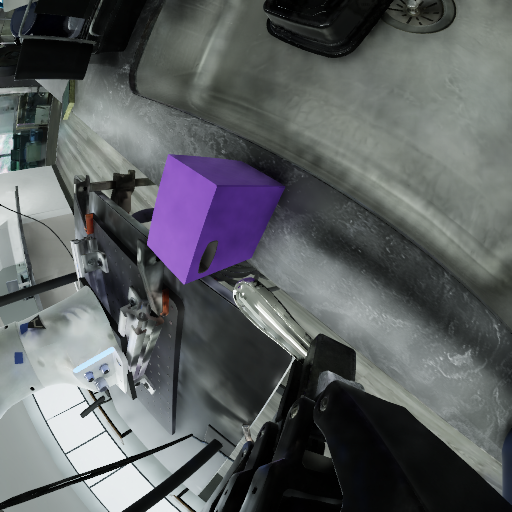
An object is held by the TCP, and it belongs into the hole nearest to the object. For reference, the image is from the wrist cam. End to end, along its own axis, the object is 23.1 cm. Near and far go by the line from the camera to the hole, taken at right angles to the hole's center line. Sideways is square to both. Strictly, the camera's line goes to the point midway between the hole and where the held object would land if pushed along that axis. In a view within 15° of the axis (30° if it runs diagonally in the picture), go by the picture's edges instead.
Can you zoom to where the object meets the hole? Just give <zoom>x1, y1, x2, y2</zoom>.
<zoom>160, 190, 340, 370</zoom>
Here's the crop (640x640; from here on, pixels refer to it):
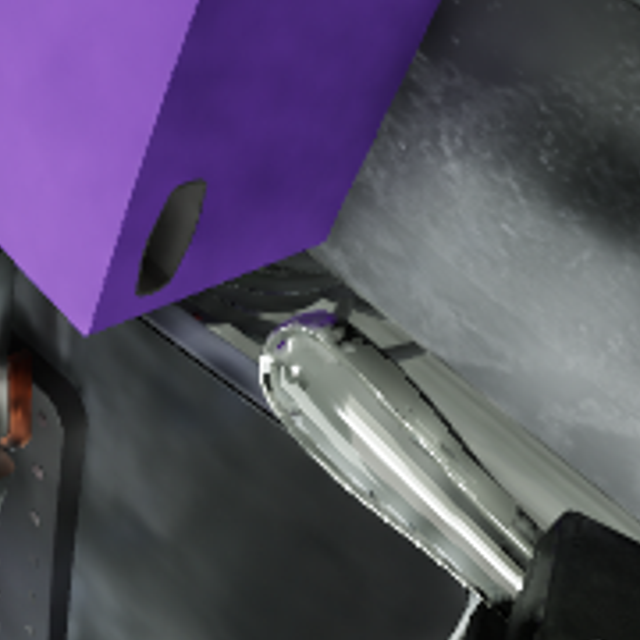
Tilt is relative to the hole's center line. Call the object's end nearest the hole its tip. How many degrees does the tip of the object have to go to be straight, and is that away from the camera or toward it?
4.2°, toward the camera
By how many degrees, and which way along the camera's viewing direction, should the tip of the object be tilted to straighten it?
4.2° toward the camera
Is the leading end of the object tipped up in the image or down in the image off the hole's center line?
Up
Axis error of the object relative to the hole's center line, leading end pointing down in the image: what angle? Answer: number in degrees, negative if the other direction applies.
-4.2
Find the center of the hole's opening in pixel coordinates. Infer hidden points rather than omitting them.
(170, 239)
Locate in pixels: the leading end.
(277, 335)
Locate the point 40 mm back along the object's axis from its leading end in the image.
(464, 521)
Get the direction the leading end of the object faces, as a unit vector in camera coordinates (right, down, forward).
[-0.67, -0.61, 0.43]
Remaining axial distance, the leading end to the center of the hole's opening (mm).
25.3 mm
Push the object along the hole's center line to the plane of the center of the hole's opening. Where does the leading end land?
(169, 239)
